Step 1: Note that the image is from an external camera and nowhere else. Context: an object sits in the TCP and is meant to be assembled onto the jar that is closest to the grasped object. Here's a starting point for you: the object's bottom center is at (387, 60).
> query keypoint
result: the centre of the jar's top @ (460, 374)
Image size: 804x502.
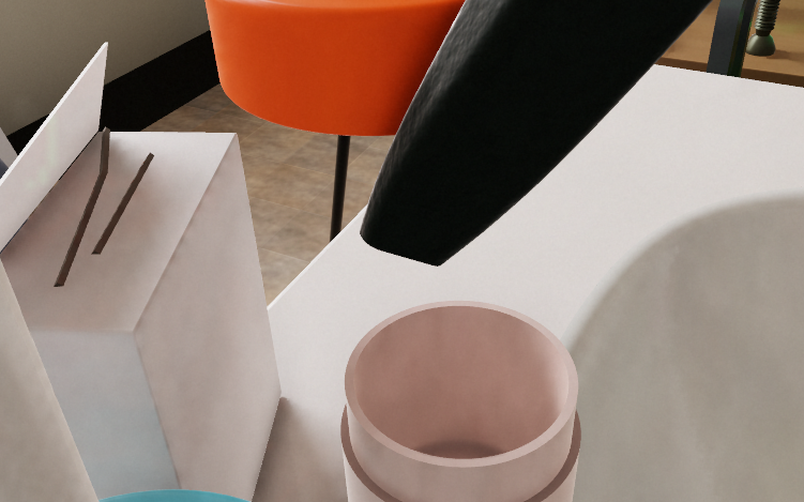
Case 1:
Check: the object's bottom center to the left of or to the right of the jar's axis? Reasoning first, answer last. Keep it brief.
Bottom at (387, 60), jar at (460, 374)
Gap along the axis ≈ 72.1 mm
Pushed straight on, it lands at (402, 373)
Its miss has a component of 58.0 px to the left
Scale that way ≈ 4.6 px/mm
Offset = 58.0 / 4.6 = 12.6 mm
So: Left

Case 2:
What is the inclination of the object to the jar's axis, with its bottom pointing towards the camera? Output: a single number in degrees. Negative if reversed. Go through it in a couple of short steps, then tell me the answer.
Bottom at (387, 60)
10 mm back along its center line: (384, 0)
If it were straight, that would be at (385, 0)
The difference has a component of 0.3 px further from the camera
At about 2.17 px/mm, that's 0.3 / 2.17 = 0.1 mm
Its top leans asin(0.1 / 10) = 1° that way, so its bottom points nearer to the camera
So: 1

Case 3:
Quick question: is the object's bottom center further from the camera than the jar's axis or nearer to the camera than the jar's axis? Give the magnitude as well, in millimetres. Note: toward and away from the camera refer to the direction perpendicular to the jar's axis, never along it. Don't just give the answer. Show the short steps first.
Bottom at (387, 60), jar at (460, 374)
Gap along the axis ≈ 72.1 mm
Pushed straight on, it lands at (402, 373)
Its miss has a component of 1.5 px further from the camera
Scale that way ≈ 3.26 px/mm
Offset = 1.5 / 3.26 = 0.5 mm
So: Further, 0.5 mm
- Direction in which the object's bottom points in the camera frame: [0.04, 0.81, 0.58]
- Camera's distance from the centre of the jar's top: 18.0 cm
